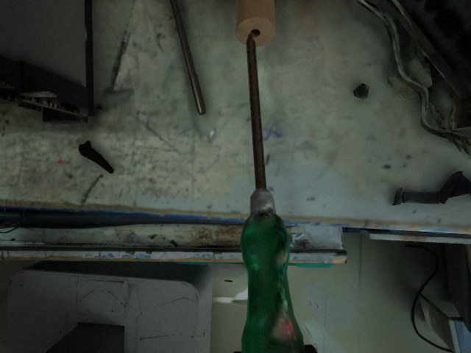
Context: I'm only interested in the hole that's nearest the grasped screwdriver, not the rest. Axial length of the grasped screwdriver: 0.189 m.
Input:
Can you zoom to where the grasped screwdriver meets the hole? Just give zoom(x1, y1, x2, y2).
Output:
zoom(200, 0, 300, 100)
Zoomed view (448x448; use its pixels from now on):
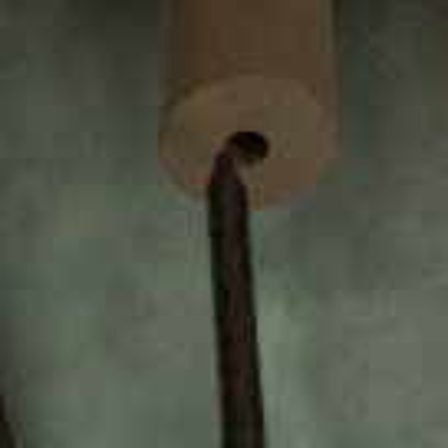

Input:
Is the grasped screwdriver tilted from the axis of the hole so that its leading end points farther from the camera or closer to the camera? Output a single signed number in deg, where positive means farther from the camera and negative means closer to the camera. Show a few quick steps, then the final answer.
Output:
If it were straight, the grasped screwdriver would be seen about 47° from end-on
It's seen about 46° from end-on
Its tail end leans 47 - 46 = 1° closer to the camera, so its leading end points farther from the camera
Answer: 1

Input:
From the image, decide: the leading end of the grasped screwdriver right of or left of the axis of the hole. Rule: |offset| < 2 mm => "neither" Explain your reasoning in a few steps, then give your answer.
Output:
Leading end at (223, 155), hole at (246, 148)
Gap along the axis ≈ 5.0 mm
Pushed straight in, it lands at (223, 122)
Its miss has a component of 23.0 px left
Scale that way ≈ 8.14 px/mm
Offset = 23.0 / 8.14 = 2.8 mm
Answer: Left

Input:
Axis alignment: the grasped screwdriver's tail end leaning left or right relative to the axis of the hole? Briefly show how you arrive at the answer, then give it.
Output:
Leading end at (223, 155)
30 mm back along its center line: (238, 360)
If it were straight, that would be at (222, 362)
The difference has a component of 15.5 px right
At about 8.82 px/mm, that's 15.5 / 8.82 = 1.8 mm
Its tail end leans asin(1.8 / 30) = 3° that way, so its leading end points left
Answer: Right

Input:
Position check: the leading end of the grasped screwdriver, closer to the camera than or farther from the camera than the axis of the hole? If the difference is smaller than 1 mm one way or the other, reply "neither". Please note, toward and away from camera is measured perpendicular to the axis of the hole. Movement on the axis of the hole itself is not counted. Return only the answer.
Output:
Closer

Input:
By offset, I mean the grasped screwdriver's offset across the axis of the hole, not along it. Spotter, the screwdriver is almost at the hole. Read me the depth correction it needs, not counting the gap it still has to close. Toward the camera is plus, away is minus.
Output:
-4.4 mm

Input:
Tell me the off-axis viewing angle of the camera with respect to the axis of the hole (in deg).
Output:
47

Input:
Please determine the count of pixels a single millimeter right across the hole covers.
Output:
8.1

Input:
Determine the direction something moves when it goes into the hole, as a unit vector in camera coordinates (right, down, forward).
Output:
[0.02, -0.93, 0.36]

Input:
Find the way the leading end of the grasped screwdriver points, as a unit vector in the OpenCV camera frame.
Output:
[-0.04, -0.93, 0.38]
